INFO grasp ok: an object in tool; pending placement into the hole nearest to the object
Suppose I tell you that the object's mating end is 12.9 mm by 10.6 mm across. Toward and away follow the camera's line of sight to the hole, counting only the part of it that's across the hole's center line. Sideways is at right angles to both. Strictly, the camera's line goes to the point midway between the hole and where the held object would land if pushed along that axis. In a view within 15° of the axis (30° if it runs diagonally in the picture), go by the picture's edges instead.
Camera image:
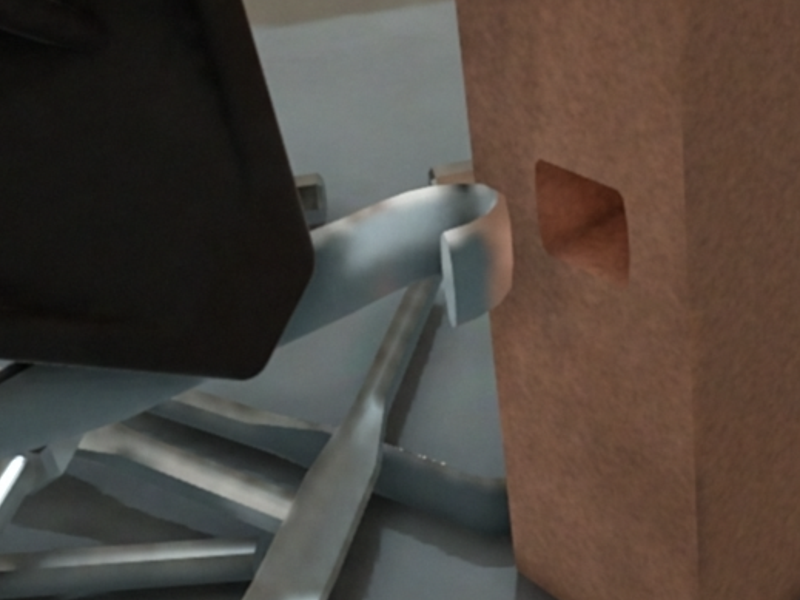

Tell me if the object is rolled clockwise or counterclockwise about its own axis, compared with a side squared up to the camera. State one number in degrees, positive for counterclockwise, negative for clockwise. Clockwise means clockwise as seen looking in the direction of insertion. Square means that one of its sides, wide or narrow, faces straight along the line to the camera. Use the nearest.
-32
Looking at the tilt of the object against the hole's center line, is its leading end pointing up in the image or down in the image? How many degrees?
Down, 4 degrees
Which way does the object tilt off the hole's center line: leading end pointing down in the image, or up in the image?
Down
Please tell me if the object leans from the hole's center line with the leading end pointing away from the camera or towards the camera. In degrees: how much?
Towards, 2 degrees
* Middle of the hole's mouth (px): (581,223)
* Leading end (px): (501,229)
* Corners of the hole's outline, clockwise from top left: (532,155), (626,193), (631,293), (540,250)
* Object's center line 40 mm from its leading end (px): (96,408)
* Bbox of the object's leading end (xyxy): [479, 180, 524, 279]
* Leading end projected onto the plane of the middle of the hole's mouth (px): (566,195)
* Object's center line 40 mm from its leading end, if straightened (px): (113,434)
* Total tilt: 4 degrees
